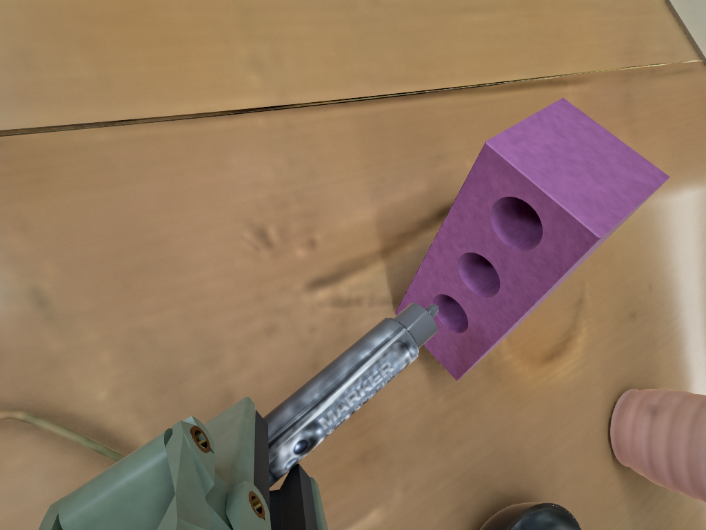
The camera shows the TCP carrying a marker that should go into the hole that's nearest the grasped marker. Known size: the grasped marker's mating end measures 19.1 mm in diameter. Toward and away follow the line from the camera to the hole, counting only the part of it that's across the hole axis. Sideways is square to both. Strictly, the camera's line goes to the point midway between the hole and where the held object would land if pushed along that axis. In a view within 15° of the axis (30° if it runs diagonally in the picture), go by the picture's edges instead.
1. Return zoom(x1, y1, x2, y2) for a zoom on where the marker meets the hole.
zoom(290, 210, 550, 470)
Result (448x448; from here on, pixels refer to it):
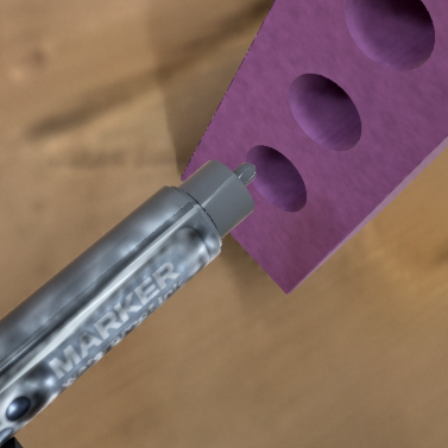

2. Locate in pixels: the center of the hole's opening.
[323, 112]

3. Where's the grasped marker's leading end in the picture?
[253, 166]

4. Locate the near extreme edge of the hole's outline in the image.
[347, 94]

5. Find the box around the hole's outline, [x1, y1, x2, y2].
[288, 73, 361, 151]

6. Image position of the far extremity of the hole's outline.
[302, 129]

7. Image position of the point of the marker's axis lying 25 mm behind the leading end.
[172, 235]

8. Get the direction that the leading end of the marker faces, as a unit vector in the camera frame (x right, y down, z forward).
[0.76, -0.58, 0.29]

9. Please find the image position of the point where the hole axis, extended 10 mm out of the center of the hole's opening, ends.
[297, 133]

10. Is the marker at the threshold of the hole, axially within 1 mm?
no

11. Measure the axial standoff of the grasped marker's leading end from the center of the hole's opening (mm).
25.4

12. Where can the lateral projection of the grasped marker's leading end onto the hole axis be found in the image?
[253, 166]

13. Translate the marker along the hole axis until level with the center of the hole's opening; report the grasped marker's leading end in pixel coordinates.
[324, 112]

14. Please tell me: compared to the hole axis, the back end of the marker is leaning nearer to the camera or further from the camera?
further

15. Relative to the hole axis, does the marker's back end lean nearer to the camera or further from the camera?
further

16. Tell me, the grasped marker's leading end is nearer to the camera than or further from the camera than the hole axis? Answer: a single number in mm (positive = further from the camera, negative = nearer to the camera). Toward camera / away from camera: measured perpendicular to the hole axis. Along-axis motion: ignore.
-0.2
